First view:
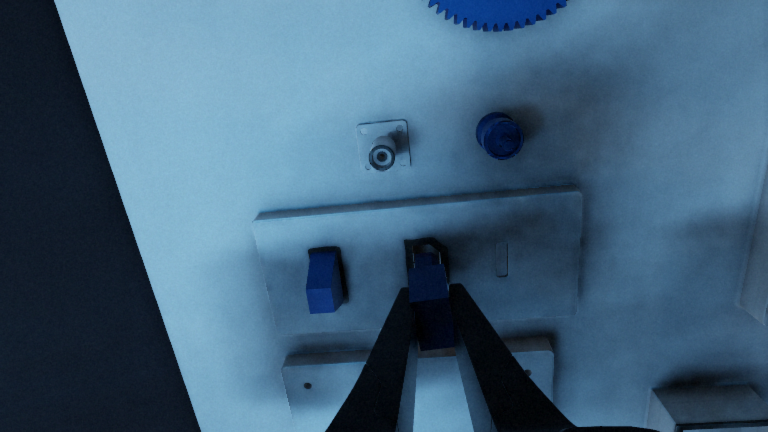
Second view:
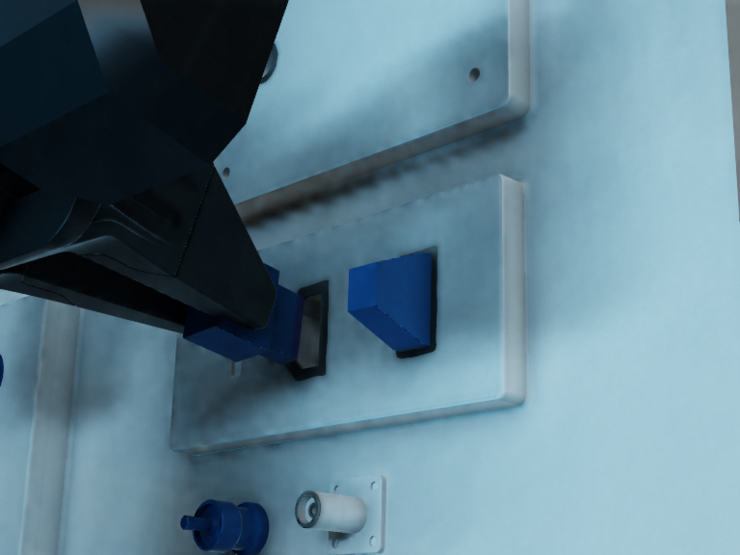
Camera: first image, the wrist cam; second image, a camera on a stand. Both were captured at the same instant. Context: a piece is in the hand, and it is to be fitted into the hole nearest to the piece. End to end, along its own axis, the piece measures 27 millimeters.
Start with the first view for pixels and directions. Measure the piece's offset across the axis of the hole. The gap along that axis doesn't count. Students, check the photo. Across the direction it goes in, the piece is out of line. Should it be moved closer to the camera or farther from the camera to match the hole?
Farther
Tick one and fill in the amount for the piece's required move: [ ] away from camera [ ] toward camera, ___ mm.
Away from camera, 1.0 mm
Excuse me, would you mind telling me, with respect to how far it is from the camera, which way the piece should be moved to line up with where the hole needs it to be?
Farther from the camera
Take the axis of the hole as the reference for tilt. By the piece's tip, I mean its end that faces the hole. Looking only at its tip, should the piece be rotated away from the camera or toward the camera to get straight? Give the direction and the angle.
Away from the camera, 10°
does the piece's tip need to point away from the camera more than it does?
yes
